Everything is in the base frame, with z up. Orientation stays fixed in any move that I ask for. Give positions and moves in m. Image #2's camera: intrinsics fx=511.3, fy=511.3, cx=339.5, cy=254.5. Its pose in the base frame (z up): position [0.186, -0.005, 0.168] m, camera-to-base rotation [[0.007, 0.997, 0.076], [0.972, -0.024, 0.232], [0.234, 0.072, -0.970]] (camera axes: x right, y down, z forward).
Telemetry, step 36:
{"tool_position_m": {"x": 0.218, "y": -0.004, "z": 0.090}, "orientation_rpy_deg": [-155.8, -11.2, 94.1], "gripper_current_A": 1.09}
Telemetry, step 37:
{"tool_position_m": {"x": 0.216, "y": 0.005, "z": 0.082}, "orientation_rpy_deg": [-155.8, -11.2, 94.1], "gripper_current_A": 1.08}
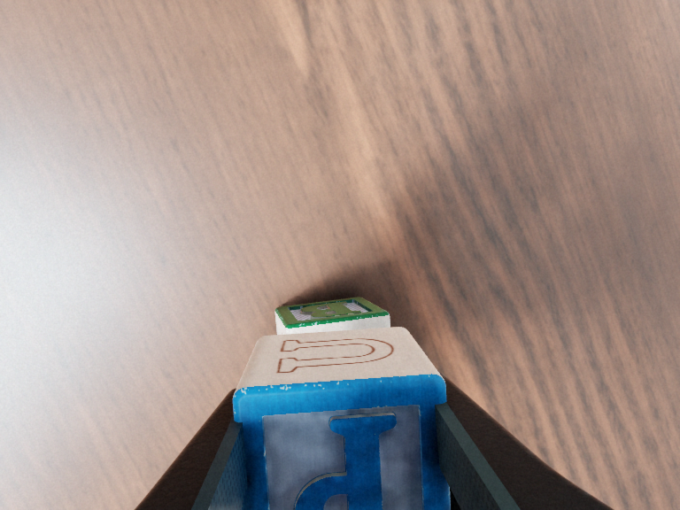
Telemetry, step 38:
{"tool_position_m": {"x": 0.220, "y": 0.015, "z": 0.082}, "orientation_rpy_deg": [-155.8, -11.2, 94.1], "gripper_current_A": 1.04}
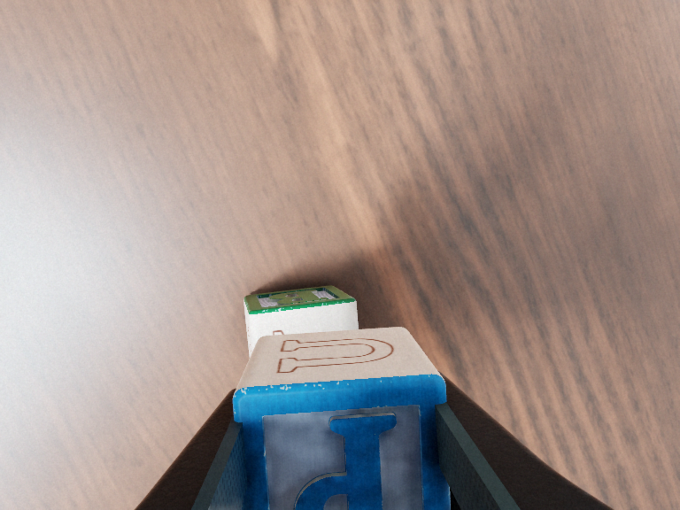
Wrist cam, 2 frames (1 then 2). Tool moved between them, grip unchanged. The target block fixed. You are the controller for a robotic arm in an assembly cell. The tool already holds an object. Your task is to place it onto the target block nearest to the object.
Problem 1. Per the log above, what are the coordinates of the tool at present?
{"x": 0.220, "y": 0.015, "z": 0.082}
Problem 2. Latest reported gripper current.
1.04 A
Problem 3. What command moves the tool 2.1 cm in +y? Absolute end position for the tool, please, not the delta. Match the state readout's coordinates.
{"x": 0.220, "y": 0.036, "z": 0.082}
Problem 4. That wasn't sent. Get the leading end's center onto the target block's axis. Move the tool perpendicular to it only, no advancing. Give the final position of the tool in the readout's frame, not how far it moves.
{"x": 0.222, "y": 0.016, "z": 0.082}
